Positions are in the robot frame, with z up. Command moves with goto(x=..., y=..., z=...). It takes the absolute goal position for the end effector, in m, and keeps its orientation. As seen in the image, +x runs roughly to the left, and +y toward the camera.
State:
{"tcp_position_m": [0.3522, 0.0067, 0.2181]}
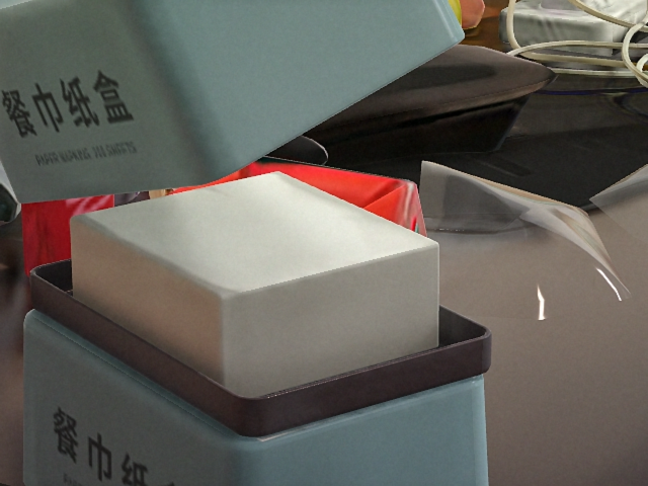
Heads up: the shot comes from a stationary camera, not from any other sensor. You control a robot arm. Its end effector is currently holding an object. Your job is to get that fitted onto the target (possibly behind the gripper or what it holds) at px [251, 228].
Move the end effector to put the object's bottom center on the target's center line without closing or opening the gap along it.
goto(x=0.3465, y=0.0023, z=0.2181)
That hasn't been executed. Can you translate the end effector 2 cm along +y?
goto(x=0.3522, y=0.0267, z=0.2181)
